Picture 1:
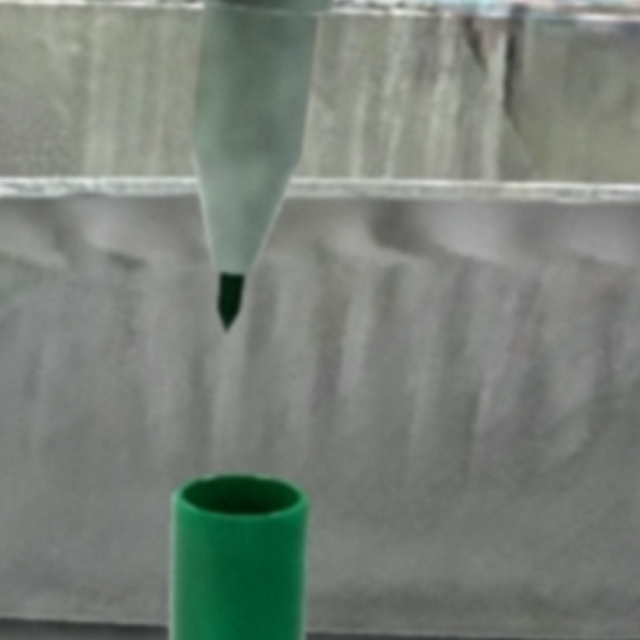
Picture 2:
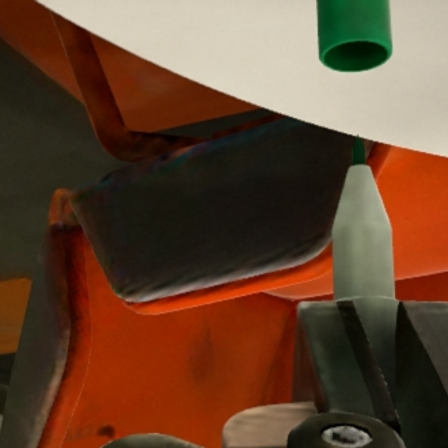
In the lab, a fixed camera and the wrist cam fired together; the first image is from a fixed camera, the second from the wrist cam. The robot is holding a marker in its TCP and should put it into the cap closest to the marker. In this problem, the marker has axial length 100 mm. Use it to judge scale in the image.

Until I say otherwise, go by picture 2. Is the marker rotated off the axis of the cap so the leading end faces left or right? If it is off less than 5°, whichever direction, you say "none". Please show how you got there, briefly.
Leading end at (357, 134)
20 mm back along its center line: (363, 270)
If it were straight, that would be at (364, 266)
The difference has a component of 1.3 px left
At about 7.28 px/mm, that's 1.3 / 7.28 = 0.2 mm
Its rear end leans asin(0.2 / 20) = 1° that way, so its leading end points right
Final answer: none
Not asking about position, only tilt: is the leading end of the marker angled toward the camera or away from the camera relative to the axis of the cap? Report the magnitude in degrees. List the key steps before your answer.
Leading end at (357, 134)
20 mm back along its center line: (363, 270)
If it were straight, that would be at (364, 266)
The difference has a component of 4.2 px away from the camera
At about 2.22 px/mm, that's 4.2 / 2.22 = 1.9 mm
Its rear end leans asin(1.9 / 20) = 5° that way, so its leading end points toward the camera
Final answer: Toward, 5°
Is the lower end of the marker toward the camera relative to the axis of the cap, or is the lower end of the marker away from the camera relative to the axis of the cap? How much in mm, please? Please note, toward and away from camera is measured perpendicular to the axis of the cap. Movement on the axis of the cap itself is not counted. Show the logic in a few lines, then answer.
Picture 2: leading end at (357, 134), cap at (355, 56)
Picture 1: leading end at (225, 335), cap at (240, 495)
Let g be the gap along the axis, d the offset away from picture 2's camera, and s the offset to the right in picture 2
s ≈ -0.2 mm
In picture 2 it looks 10.9 mm out along the axis: 0.89 g + 0.46 d = 10.9
In picture 1 it looks -1.5 mm across the axis (right is positive): 0.83 d - 0.56 s = -1.5
Solving: g = 13.3 mm, d = -1.9 mm
Final answer: Toward, 1.9 mm
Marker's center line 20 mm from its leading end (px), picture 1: (254, 69)
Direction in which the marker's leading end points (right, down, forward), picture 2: [0.00, -0.98, 0.18]
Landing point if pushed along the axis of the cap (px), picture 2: (353, 50)
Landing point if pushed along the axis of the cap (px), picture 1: (222, 500)
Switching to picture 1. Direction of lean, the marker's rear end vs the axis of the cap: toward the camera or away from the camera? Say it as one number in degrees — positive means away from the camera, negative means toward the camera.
3
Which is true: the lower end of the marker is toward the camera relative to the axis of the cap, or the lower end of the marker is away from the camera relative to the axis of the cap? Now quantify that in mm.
Toward, 1.3 mm
